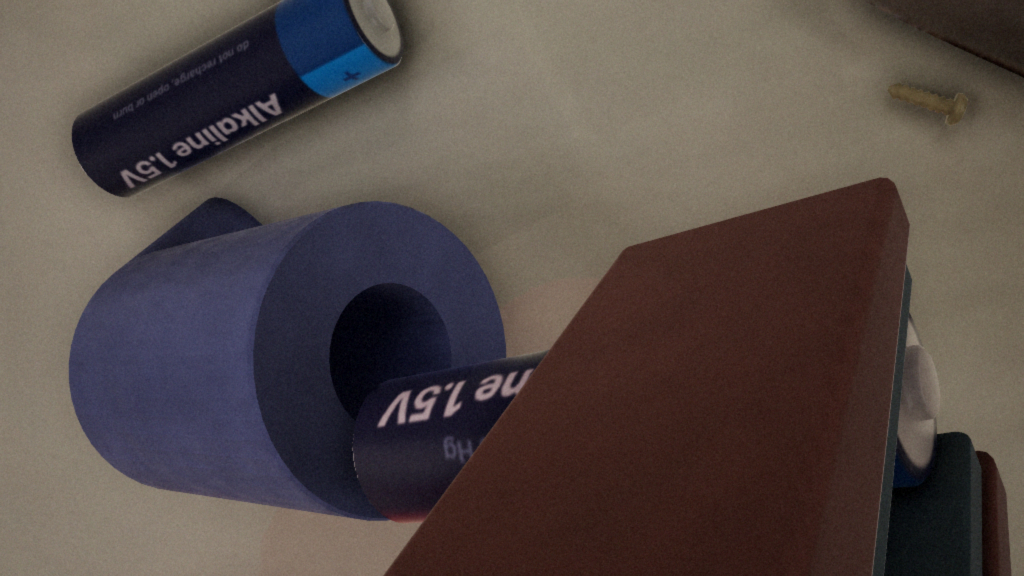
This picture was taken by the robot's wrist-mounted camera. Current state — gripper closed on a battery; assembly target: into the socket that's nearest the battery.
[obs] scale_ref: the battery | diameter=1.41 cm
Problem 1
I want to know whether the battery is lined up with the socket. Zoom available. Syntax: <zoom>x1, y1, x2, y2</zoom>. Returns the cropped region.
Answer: <zoom>50, 46, 580, 576</zoom>
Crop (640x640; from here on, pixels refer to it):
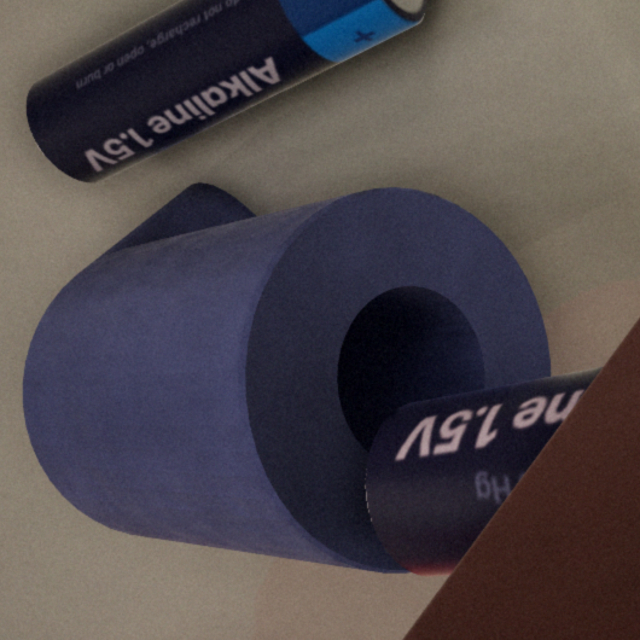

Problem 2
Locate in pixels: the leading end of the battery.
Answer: [423, 488]

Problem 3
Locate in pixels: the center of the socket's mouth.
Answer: [415, 377]

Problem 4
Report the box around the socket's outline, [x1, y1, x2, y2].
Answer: [337, 286, 484, 469]

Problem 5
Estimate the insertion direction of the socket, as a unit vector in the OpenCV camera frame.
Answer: [-0.69, 0.08, 0.72]

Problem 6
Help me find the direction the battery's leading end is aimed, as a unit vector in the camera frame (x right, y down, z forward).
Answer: [-0.80, 0.19, 0.57]

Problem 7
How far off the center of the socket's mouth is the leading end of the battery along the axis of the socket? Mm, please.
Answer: 7.9 mm

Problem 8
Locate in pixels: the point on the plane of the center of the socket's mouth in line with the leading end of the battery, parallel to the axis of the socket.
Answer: [367, 484]

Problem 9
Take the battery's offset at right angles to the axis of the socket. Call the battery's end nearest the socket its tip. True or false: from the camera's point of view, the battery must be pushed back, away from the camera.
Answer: True

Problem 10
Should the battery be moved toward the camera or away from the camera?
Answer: away from the camera

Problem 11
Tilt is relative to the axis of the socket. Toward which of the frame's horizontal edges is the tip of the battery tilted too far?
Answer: Toward the bottom edge

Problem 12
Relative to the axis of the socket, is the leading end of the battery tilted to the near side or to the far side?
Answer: Near side

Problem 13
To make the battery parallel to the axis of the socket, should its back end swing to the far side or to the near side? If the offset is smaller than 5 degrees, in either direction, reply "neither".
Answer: Near side

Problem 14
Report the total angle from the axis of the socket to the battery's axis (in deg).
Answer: 12 degrees
